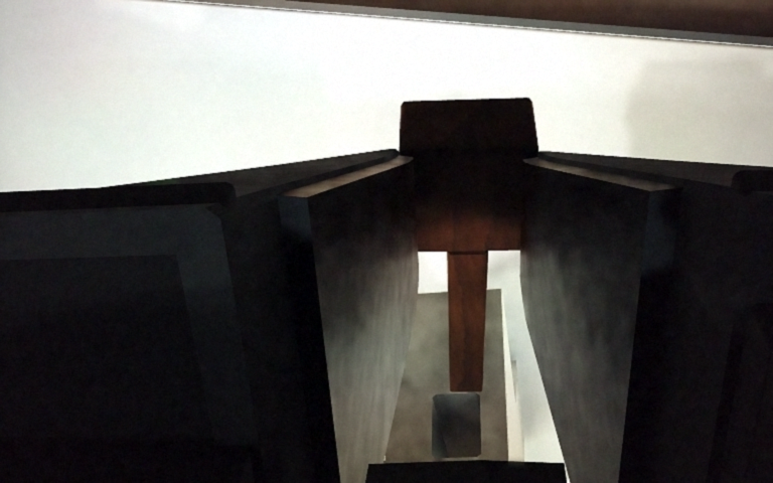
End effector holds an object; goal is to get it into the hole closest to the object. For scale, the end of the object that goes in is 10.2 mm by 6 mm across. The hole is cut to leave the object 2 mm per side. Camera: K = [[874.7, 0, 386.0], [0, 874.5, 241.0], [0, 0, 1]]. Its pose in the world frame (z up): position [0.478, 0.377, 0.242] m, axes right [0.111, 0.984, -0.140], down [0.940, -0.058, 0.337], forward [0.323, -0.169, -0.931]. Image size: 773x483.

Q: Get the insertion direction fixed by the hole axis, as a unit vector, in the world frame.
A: [0.84, 0.00, -0.54]
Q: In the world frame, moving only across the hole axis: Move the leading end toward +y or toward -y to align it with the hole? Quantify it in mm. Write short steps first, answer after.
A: Move to the right ≈ -3.6 mm, along [-0.11, 0.98, -0.17]
Move away from the viewer ≈ 2.7 mm, along [-0.53, -0.20, -0.82]
y: -3.6 × 0.98 + 2.7 × -0.2 = -4.1 mm
Answer: 4.1 mm -y
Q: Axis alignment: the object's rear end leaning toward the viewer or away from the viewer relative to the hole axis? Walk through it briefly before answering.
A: If it were straight, the object would be seen about 29° from end-on
It's seen about 34° from end-on
Its rear end leans 34 - 29 = 5° away from the viewer, so its leading end points toward the viewer
Answer: Away
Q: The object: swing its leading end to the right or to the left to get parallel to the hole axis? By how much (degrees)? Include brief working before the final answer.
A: Leading end at (465, 380)
50 mm back along its center line: (466, 177)
If it were straight, that would be at (429, 205)
The difference has a component of 43.0 px to the right
At about 7.2 px/mm, that's 43.0 / 7.2 = 6.0 mm
Its rear end leans asin(6.0 / 50) = 7° that way, so its leading end points to the left
Answer: 7 degrees right
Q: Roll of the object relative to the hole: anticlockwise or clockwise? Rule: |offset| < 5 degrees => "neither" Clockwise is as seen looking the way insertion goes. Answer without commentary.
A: neither
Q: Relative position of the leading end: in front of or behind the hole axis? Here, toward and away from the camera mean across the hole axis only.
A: In front
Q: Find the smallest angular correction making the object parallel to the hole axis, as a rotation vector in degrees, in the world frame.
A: [3, 6, 5]
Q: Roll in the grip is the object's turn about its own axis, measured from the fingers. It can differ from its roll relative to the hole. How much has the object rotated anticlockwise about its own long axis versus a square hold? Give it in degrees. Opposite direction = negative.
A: 0
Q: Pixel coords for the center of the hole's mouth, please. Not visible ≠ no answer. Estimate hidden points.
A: (456, 424)
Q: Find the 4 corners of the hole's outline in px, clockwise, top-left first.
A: (432, 394), (479, 392), (481, 456), (431, 458)
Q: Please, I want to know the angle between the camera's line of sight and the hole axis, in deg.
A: 26
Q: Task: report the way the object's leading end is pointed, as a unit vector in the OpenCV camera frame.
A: [0.06, 0.69, 0.72]
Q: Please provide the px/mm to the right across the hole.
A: 4.9
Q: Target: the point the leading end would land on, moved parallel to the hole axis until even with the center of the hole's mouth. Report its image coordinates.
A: (476, 432)
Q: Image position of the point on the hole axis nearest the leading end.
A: (443, 372)
